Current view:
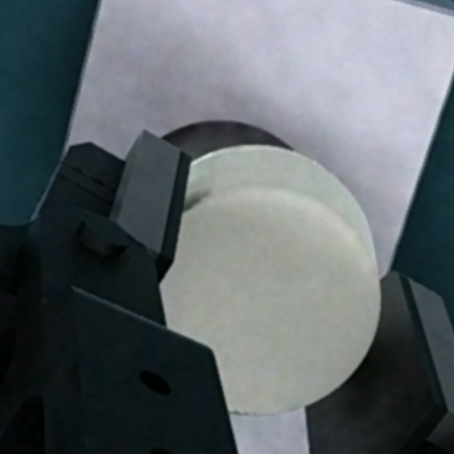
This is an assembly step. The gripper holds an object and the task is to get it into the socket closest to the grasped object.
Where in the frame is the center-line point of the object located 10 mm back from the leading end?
(254, 280)
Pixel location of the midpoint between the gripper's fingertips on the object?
(250, 293)
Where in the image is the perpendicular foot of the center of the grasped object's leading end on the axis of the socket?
(218, 292)
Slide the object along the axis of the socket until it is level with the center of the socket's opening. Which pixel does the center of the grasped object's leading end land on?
(248, 189)
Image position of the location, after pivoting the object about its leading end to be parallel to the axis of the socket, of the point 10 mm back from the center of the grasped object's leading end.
(255, 276)
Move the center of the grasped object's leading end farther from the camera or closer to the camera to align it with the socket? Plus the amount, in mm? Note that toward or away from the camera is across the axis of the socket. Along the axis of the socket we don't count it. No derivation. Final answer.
5.4 mm farther
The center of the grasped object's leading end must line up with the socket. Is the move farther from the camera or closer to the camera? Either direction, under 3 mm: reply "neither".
farther
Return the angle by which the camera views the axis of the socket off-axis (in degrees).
16
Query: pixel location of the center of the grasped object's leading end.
(253, 252)
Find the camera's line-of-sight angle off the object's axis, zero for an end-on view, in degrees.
21
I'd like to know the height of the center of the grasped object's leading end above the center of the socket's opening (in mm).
33.1
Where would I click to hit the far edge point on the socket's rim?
(222, 321)
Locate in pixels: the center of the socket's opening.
(219, 223)
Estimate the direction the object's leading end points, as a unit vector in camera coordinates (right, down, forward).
[0.03, -0.38, 0.93]
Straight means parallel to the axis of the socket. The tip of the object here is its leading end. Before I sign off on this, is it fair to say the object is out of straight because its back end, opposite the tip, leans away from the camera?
Yes
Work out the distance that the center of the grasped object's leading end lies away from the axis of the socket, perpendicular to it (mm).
7.3
